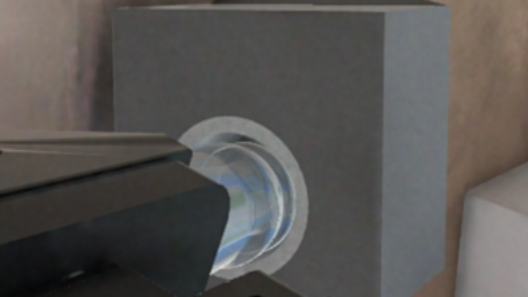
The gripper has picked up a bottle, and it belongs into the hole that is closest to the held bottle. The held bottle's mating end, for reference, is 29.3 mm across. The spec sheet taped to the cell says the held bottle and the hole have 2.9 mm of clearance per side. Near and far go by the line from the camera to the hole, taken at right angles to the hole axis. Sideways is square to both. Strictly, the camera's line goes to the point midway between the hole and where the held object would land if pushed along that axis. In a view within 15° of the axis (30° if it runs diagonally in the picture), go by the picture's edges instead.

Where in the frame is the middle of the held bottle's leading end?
(251, 196)

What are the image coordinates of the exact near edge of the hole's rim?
(287, 177)

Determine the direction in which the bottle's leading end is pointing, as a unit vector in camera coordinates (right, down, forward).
[0.52, -0.11, 0.85]

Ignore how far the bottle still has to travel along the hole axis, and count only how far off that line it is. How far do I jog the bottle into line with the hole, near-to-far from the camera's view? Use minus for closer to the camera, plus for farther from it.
+13.8 mm

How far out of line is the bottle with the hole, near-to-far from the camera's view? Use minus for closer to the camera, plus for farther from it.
-13.8 mm

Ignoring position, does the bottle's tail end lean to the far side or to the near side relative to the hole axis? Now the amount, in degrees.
4 deg to the far side

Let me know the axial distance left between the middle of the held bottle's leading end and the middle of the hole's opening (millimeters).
13.7

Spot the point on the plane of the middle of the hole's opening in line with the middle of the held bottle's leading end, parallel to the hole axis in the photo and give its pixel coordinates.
(276, 186)

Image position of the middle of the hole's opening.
(232, 199)

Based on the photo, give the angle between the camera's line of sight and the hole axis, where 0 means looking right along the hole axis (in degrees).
31

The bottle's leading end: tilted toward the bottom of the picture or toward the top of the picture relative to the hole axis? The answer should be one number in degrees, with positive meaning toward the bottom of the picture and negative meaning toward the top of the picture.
3

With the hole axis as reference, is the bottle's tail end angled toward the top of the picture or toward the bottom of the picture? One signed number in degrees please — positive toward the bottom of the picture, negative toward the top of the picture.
-3
